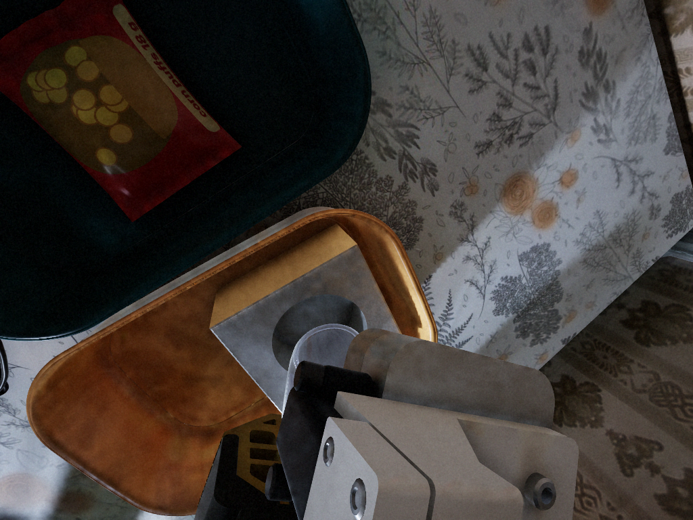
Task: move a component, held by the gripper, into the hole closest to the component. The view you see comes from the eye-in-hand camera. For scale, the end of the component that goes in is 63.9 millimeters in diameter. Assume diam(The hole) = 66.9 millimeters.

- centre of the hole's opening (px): (321, 338)
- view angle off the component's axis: 41 degrees

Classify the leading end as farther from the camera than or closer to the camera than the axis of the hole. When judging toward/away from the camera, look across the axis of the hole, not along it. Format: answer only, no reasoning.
farther

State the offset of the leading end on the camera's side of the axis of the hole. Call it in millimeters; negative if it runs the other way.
-9.4
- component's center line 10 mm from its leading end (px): (331, 362)
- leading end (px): (328, 352)
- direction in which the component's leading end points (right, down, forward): [-0.22, -0.41, 0.89]
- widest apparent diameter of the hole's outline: 98 px
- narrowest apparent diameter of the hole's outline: 80 px

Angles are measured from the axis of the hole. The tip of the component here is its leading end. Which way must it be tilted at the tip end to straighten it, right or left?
left

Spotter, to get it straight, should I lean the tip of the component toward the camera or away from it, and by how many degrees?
Away from the camera, 3°
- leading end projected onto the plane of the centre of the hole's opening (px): (327, 347)
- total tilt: 5 degrees
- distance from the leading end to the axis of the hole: 9.5 mm
